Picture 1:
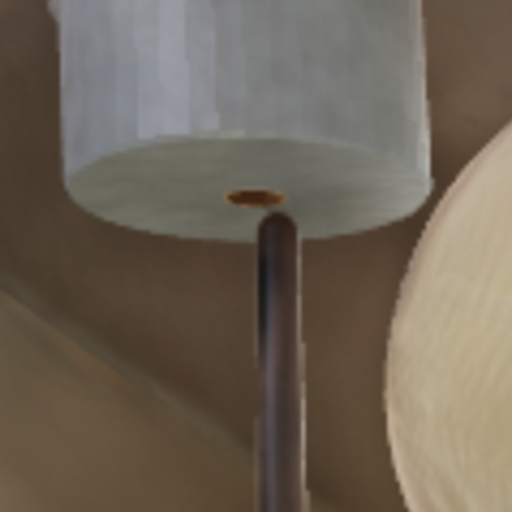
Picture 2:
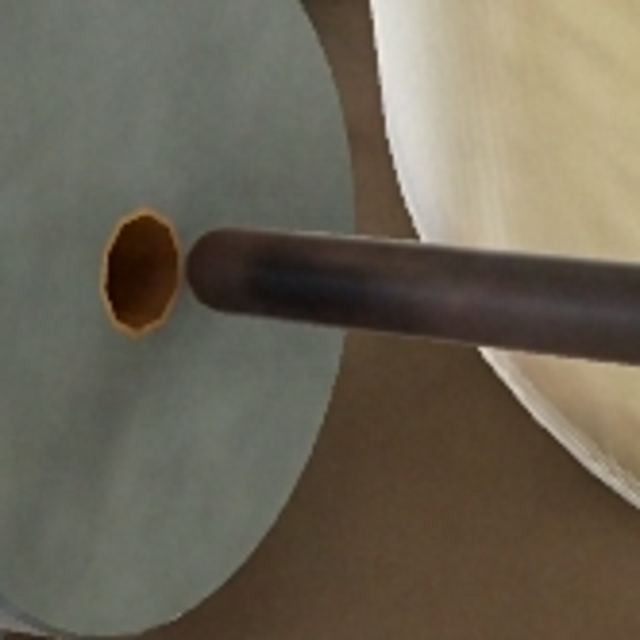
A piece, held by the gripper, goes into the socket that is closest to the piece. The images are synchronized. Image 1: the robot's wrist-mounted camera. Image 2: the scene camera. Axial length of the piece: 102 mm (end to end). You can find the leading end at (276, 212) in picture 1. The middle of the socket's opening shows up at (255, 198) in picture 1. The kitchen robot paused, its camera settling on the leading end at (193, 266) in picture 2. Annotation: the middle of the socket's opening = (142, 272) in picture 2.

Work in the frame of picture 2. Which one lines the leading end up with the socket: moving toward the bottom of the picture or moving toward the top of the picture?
down
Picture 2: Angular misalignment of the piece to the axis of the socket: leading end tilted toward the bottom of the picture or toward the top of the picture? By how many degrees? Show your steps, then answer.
Leading end at (193, 266)
20 mm back along its center line: (487, 294)
If it were straight, that would be at (491, 300)
The difference has a component of 4.7 px toward the top of the picture
At about 18.77 px/mm, that's 4.7 / 18.77 = 0.3 mm
Its back end leans asin(0.3 / 20) = 1° that way, so its leading end points toward the bottom of the picture
Answer: down, 1°
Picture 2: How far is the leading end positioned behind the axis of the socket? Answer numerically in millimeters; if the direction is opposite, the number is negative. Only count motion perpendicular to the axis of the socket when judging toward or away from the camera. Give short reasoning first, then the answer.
Picture 2: leading end at (193, 266), socket at (142, 272)
Picture 1: leading end at (276, 212), socket at (255, 198)
Let g be the gap along the axis, d the offset away from picture 2's camera, and s the offset downward in picture 2
s ≈ -0.6 mm
In picture 2 it looks 2.8 mm out along the axis: 0.79 g + 0.61 d = 2.8
In picture 1 it looks 2.5 mm across the axis (right is positive): 0.6 d - 0.8 s = 2.5
Solving: g = 0.9 mm, d = 3.4 mm
Answer: 3.4
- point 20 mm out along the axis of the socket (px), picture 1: (262, 370)
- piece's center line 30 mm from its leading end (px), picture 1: (287, 465)
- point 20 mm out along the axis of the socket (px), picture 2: (440, 306)
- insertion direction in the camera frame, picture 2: [-0.79, -0.08, 0.60]
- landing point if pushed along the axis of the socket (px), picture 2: (178, 265)
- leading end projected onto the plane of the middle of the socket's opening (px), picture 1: (276, 204)
